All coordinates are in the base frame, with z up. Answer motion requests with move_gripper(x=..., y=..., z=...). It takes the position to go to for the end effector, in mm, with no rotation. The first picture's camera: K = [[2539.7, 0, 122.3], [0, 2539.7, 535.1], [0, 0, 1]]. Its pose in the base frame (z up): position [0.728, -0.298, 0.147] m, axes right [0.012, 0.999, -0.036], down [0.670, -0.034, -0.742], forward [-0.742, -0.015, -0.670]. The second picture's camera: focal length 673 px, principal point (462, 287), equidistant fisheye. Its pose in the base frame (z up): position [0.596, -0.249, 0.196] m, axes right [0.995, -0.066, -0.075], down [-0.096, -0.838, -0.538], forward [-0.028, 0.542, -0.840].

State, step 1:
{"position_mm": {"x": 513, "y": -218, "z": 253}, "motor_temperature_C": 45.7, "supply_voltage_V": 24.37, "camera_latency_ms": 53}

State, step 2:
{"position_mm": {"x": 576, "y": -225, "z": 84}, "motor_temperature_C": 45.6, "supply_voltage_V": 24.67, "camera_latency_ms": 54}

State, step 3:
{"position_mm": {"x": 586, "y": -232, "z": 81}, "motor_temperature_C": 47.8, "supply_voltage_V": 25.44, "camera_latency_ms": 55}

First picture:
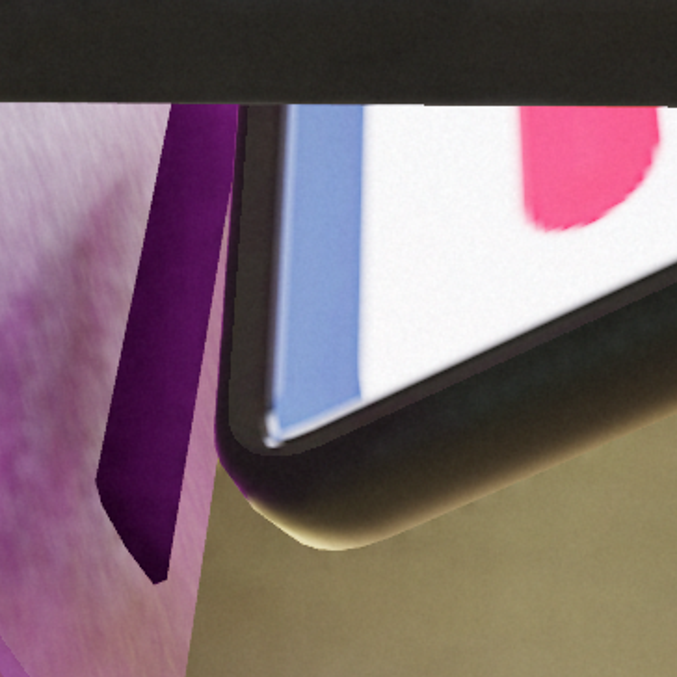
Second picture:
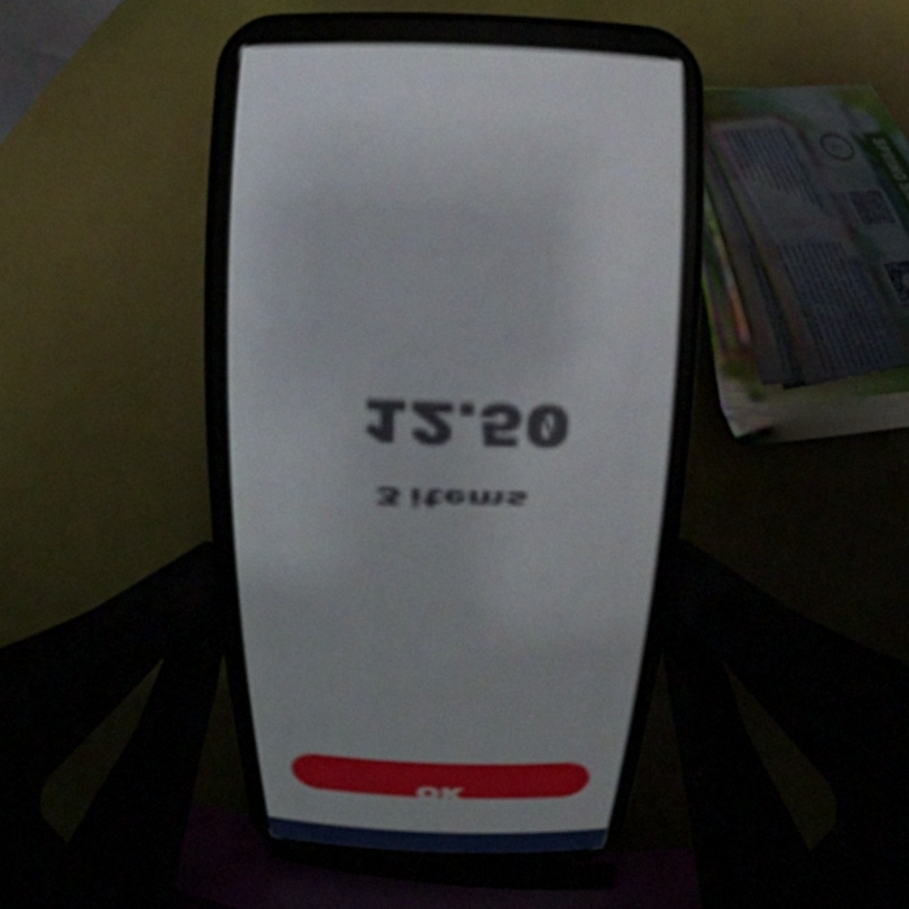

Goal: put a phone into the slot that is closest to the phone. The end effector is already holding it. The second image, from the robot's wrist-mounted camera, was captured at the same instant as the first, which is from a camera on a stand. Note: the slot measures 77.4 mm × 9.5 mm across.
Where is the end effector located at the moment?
{"x": 586, "y": -232, "z": 81}

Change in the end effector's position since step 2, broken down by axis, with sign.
{"x": 10, "y": -7, "z": -3}

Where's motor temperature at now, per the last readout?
47.8 C

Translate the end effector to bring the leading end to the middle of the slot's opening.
move_gripper(x=586, y=-236, z=79)

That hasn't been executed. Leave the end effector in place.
move_gripper(x=586, y=-232, z=81)
